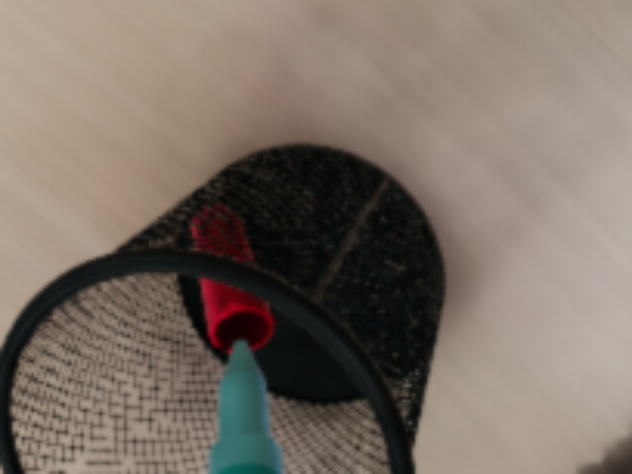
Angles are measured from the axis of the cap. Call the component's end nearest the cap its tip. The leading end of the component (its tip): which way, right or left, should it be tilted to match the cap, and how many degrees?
Left, 8°
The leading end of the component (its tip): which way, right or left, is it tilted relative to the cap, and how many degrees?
Right, 8°
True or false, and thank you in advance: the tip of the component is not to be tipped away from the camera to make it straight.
True
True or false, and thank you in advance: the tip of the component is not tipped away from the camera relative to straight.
False
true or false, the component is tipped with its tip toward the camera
false
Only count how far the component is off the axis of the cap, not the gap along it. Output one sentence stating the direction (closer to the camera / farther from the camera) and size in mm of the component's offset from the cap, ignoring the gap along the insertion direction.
The component is 4.3 mm closer to the camera.
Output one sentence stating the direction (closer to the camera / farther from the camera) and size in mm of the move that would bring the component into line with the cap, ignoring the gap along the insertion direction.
Move it 4.3 mm farther from the camera.
